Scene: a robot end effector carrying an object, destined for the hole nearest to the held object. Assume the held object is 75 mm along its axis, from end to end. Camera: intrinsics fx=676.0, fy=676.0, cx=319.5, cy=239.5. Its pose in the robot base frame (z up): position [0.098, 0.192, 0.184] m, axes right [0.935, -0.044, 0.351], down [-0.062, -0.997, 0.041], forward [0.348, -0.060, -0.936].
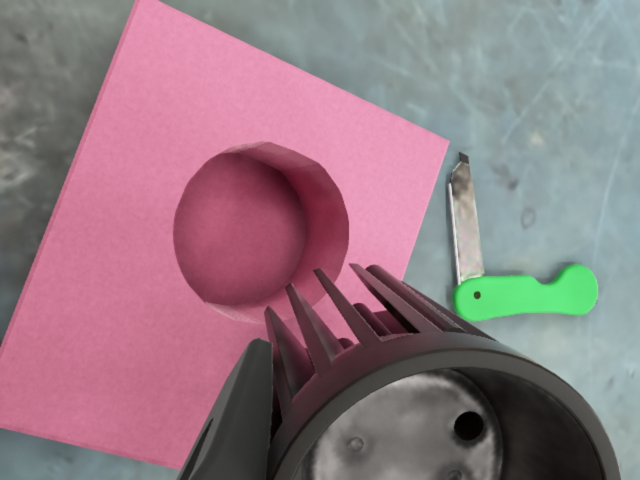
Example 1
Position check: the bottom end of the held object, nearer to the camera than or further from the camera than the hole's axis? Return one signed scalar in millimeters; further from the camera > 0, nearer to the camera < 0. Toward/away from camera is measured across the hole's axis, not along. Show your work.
Leading end at (342, 350), hole at (265, 233)
Gap along the axis ≈ 20.4 mm
Pushed straight in, it lands at (313, 335)
Its miss has a component of 78.2 px further from the camera
Scale that way ≈ 3.61 px/mm
Offset = 78.2 / 3.61 = 21.7 mm
=> 21.7

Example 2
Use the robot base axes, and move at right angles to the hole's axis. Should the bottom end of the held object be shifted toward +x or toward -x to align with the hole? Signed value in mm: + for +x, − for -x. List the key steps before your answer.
Move toward the bottom of the picture ≈ -21.4 mm, along [-0.38, -0.92, 0.00]
Move further from the camera ≈ -21.7 mm, along [0.92, -0.38, 0.00]
x: -21.4 × -0.38 + -21.7 × 0.92 = -11.8 mm
=> -11.8

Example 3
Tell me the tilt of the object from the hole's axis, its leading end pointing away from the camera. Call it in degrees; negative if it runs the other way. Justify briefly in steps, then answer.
Leading end at (342, 350)
50 mm back along its center line: (397, 445)
If it were straight, that would be at (455, 408)
The difference has a component of 39.5 px nearer to the camera
At about 5.12 px/mm, that's 39.5 / 5.12 = 7.7 mm
Its back end leans asin(7.7 / 50) = 9° that way, so its leading end points further from the camera
=> 9

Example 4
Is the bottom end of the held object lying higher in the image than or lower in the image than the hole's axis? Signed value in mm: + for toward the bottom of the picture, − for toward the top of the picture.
21.4

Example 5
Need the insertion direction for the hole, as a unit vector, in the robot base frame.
[0.00, 0.00, -1.00]

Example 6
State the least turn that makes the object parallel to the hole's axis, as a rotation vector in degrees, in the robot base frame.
[-6, 12, 0]

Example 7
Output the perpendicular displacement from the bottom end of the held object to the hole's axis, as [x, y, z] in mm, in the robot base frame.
[-11.8, 28.1, 0.0]

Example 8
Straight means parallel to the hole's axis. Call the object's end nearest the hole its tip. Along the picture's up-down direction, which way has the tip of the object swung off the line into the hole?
Upward

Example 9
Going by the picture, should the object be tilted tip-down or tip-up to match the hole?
tip-down
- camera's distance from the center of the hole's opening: 17.5 cm
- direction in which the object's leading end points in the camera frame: [-0.15, -0.15, 0.98]
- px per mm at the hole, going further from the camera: 3.7
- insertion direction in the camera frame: [-0.35, -0.04, 0.94]
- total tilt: 13°
